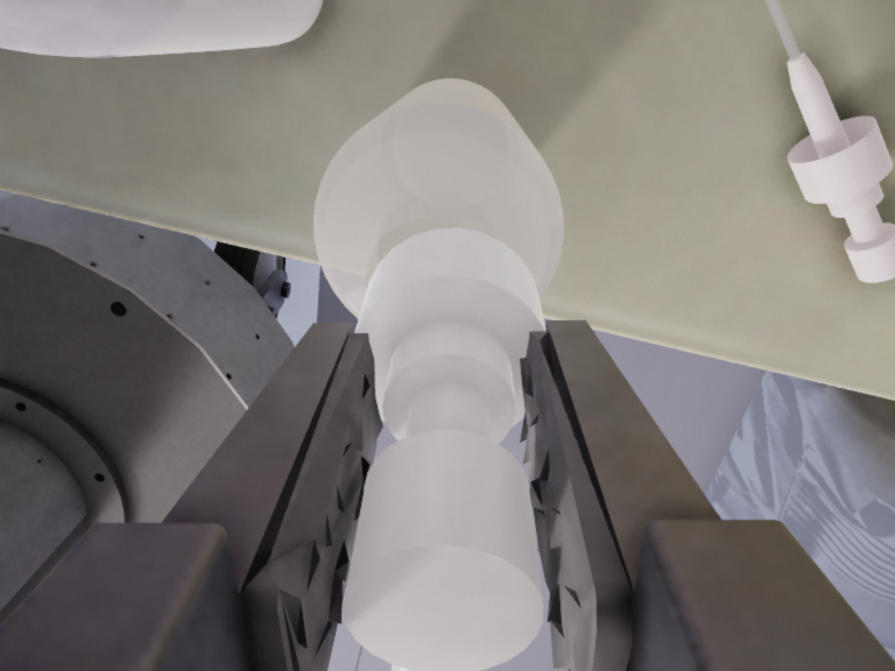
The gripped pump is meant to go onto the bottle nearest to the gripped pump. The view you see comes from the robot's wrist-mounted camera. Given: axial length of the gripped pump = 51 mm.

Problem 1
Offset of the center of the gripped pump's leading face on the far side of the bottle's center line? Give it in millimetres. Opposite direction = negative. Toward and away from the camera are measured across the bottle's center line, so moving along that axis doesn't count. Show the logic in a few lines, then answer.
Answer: Leading end at x=452, y=307, bottle at x=435, y=255
Gap along the axis ≈ 14.7 mm
Pushed straight on, it lands at x=453, y=275
Its miss has a component of 17.9 px farther from the camera
Scale that way ≈ 5.8 px/mm
Offset = 17.9 / 5.8 = 3.1 mm
Answer: +3.1
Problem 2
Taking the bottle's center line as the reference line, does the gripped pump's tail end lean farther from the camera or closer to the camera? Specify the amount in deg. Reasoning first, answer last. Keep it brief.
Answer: Leading end at x=452, y=307
50 mm back along its center line: x=437, y=623
If it were straight, that would be at x=439, y=554
The difference has a component of 74.0 px farther from the camera
At about 9.82 px/mm, that's 74.0 / 9.82 = 7.5 mm
Its tail end leans asin(7.5 / 50) = 9° that way, so its leading end points closer to the camera
Answer: 9 deg farther
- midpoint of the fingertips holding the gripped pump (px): x=449, y=388
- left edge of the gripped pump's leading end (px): x=366, y=299
